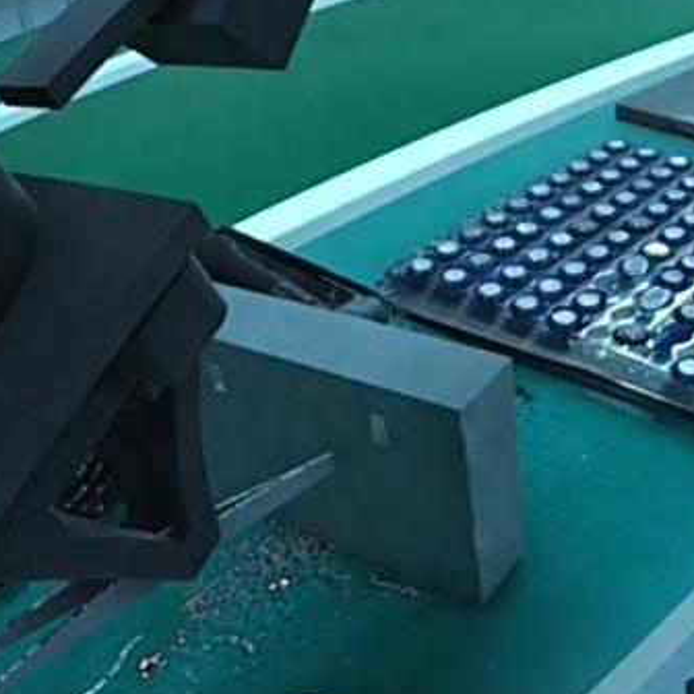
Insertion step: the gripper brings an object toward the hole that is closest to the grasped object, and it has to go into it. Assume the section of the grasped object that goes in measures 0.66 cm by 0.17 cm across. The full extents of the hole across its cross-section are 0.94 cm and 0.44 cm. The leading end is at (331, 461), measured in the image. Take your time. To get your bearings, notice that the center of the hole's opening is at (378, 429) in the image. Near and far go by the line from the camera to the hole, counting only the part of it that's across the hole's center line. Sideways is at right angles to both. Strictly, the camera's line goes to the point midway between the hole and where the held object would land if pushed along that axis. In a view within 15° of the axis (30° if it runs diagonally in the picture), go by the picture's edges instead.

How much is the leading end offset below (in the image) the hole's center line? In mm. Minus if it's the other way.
-3
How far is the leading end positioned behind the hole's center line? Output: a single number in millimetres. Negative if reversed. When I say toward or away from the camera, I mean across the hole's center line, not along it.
+2
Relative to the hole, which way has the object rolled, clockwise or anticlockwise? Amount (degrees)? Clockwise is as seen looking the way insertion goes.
Hard to tell from this view: probably between 4° clockwise and 32° anticlockwise. I'd look again from closer, or from another side.
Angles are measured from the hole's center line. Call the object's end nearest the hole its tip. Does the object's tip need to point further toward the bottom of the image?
No
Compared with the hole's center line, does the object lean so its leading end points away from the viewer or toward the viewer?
away
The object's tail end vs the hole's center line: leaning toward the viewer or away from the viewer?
toward
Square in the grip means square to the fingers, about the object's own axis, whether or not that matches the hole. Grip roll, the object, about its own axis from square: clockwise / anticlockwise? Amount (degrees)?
Hard to tell from this view: probably between 22° clockwise and 14° anticlockwise. A closer look or another angle would help.
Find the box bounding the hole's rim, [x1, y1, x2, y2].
[371, 416, 386, 442]
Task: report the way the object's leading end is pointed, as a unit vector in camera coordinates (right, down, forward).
[0.52, -0.40, 0.76]
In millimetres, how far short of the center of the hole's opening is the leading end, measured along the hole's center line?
19 mm
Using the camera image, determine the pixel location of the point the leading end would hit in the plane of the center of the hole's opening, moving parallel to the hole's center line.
(369, 425)
